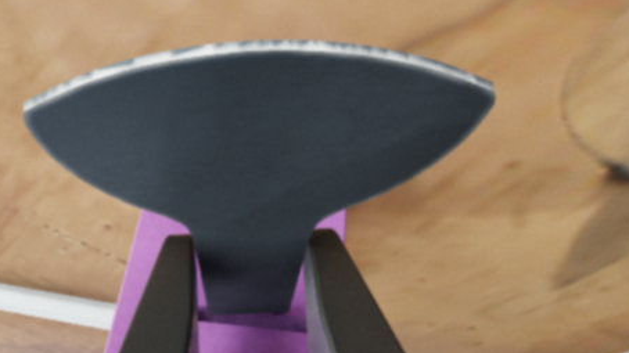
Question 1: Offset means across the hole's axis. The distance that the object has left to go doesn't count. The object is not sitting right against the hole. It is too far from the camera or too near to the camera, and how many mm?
Too far from the camera, by 1.6 mm.

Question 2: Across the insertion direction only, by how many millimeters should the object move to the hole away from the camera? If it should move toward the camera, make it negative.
-1.6 mm

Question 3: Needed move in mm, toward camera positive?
1.6 mm

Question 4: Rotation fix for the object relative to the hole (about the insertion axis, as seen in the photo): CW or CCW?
CW

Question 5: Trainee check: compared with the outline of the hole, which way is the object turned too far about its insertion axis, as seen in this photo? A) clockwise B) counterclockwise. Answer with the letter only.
B

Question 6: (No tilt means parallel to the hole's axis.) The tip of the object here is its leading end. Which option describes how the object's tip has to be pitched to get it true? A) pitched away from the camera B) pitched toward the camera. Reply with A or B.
B
